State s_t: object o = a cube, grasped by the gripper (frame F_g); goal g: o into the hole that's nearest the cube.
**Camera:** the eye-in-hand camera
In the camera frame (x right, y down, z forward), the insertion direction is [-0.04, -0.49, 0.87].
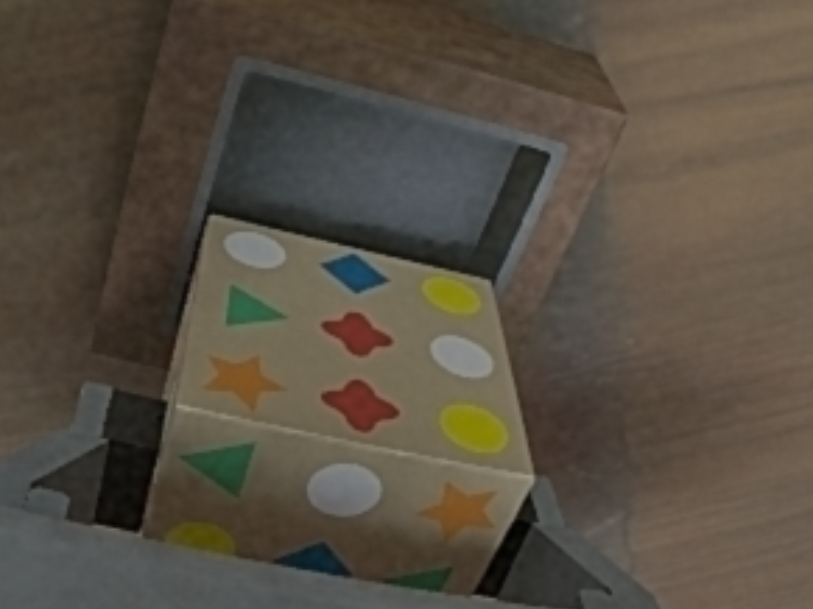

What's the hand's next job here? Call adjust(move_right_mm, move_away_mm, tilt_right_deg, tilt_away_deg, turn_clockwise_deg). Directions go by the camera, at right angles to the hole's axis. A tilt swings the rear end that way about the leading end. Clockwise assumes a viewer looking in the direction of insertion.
adjust(8.3, -25.2, 1, 1, 1)

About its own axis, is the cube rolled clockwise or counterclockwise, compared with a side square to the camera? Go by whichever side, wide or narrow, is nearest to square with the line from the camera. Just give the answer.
Clockwise
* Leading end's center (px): [314, 359]
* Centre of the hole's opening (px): [355, 244]
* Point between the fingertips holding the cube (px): [310, 460]
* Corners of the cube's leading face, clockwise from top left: [209, 211], [492, 278], [404, 481], [154, 429]
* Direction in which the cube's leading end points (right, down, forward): [-0.03, -0.47, 0.88]
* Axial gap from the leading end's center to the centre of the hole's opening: 2 mm
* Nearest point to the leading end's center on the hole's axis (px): [355, 249]
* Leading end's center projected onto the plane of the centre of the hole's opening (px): [314, 353]
